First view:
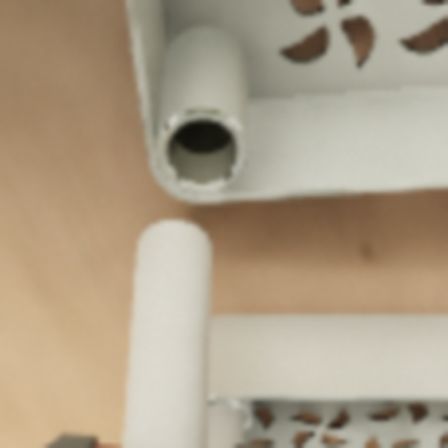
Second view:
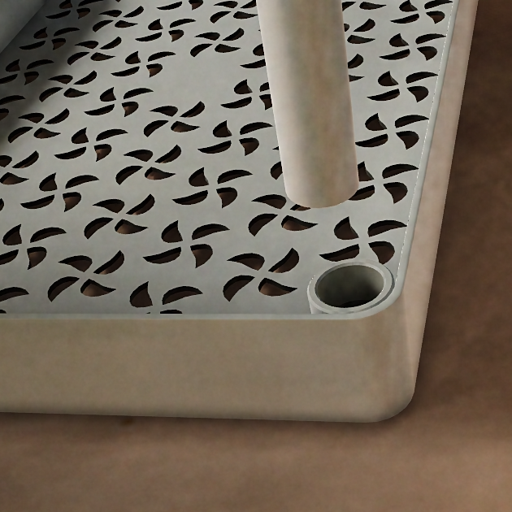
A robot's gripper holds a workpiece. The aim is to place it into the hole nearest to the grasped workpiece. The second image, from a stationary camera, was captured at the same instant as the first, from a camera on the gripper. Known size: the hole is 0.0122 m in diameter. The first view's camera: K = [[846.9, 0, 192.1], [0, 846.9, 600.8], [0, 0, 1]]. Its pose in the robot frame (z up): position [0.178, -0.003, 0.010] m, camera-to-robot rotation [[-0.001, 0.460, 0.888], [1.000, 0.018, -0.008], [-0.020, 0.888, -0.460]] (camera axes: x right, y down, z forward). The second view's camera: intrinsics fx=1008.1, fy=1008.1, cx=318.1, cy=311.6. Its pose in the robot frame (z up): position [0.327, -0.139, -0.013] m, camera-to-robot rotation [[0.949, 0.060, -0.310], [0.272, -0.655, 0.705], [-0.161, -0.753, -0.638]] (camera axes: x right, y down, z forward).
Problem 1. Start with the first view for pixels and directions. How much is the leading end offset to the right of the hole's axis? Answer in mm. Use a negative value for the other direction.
-4
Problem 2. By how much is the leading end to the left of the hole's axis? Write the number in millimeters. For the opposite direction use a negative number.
4
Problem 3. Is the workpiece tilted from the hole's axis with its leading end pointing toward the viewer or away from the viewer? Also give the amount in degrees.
toward, 3 degrees
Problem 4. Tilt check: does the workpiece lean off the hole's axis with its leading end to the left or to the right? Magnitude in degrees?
0 degrees
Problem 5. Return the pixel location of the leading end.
(174, 249)
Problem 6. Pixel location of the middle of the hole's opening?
(202, 154)
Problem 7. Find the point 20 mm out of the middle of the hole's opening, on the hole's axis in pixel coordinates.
(200, 232)
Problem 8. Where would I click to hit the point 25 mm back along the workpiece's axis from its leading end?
(168, 372)
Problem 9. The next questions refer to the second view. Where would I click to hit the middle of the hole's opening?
(350, 284)
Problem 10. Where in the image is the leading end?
(322, 187)
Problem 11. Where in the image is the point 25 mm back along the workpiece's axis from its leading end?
(305, 48)
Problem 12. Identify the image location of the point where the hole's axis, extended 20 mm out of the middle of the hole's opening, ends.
(333, 194)
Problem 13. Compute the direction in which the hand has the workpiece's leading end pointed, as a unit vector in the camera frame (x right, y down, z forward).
[0.11, 0.74, 0.66]
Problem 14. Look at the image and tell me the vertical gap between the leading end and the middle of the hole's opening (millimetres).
24 mm
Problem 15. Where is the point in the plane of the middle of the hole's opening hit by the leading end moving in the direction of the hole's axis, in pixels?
(343, 299)
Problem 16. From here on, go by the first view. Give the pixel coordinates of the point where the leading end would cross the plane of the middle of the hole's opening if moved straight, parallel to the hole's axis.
(178, 153)
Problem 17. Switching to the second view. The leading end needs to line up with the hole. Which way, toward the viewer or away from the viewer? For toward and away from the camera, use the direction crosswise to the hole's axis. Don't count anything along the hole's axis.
away
